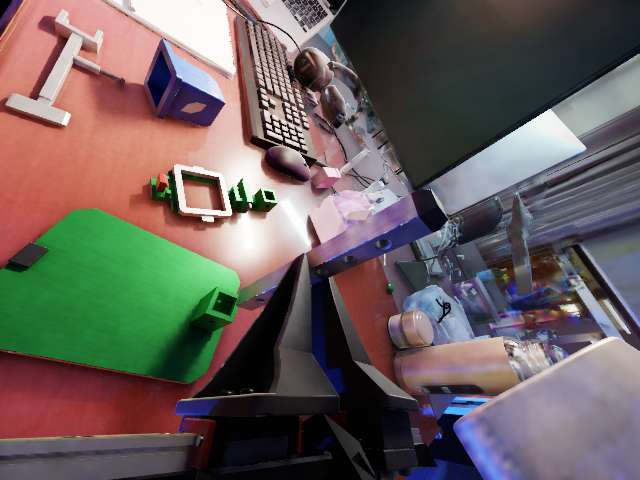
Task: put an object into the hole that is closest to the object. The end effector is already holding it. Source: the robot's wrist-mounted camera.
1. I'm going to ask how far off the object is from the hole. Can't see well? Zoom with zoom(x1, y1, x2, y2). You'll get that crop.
zoom(180, 240, 280, 340)
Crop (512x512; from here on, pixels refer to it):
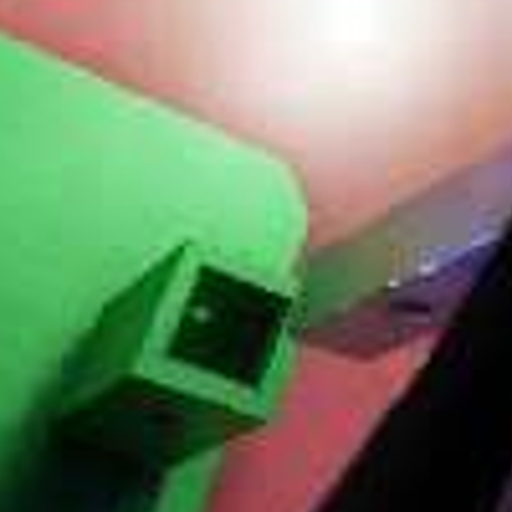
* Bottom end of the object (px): (329,312)
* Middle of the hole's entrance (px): (229,328)
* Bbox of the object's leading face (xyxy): [280, 261, 373, 364]
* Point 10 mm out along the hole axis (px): (253,313)
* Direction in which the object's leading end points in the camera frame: [-0.71, 0.41, 0.57]
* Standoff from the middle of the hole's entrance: 18.3 mm
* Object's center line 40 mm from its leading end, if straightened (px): (458,239)
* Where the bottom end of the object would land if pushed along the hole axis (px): (281,339)
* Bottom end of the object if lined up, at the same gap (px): (275,299)
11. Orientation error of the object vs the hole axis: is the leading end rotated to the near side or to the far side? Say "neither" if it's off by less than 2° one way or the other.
Near side
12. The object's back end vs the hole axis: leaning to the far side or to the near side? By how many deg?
Far side, 4°
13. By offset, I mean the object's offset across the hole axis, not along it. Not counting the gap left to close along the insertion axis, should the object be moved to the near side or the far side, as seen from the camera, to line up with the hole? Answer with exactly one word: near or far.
near
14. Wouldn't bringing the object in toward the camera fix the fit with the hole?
Yes
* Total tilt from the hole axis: 4°
